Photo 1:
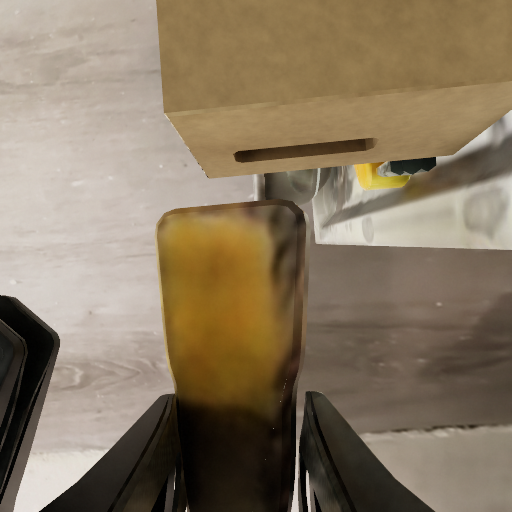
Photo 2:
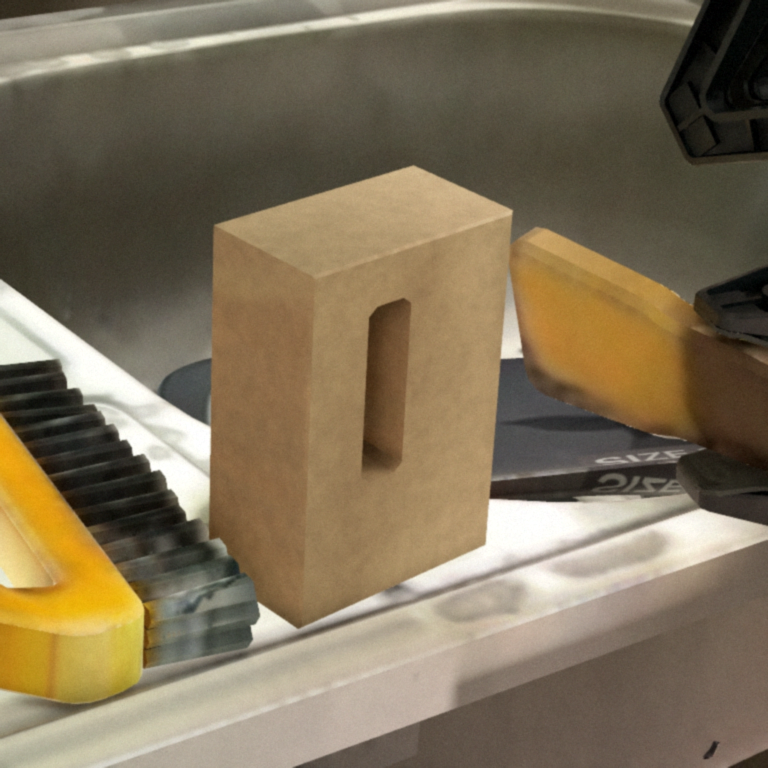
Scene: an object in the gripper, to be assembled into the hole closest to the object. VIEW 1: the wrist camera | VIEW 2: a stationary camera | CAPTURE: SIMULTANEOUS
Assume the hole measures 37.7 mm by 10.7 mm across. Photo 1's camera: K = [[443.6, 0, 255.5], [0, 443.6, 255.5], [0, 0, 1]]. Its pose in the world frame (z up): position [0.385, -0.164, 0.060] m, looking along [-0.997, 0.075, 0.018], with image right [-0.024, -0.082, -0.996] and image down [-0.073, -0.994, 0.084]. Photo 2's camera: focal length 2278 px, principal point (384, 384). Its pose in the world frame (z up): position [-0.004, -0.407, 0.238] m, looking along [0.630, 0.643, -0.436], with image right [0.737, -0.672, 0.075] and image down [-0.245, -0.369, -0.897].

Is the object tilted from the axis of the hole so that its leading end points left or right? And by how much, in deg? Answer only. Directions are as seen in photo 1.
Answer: Right, 2°
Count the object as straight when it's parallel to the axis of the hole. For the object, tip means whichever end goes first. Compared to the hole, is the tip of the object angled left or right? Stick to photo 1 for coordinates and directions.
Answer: Right.
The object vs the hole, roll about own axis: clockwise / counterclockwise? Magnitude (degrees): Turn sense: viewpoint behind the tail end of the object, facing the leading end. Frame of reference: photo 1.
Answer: Counterclockwise, 14°
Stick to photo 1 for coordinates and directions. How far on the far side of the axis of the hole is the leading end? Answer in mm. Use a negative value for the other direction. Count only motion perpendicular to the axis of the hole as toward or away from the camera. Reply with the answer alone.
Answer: -19
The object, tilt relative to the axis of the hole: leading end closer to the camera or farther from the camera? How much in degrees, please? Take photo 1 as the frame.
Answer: 0°
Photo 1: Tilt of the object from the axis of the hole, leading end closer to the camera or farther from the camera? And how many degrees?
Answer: 0°
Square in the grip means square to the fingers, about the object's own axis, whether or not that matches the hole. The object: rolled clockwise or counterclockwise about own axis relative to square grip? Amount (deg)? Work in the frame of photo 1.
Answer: Counterclockwise, 18°
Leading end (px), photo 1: (228, 205)
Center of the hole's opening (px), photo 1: (304, 150)
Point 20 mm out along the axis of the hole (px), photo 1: (311, 225)
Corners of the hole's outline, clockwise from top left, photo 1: (232, 151), (380, 136), (372, 150), (236, 163)
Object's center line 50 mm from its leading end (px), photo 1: (237, 436)
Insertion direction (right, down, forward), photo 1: [-0.08, -0.99, 0.08]
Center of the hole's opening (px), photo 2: (385, 391)
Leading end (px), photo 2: (525, 304)
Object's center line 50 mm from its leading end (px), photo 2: (732, 394)
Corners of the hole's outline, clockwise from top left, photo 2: (369, 309), (411, 295), (401, 469), (360, 485)
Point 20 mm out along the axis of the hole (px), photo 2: (458, 431)
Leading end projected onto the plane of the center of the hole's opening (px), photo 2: (464, 274)
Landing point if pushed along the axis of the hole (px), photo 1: (223, 133)
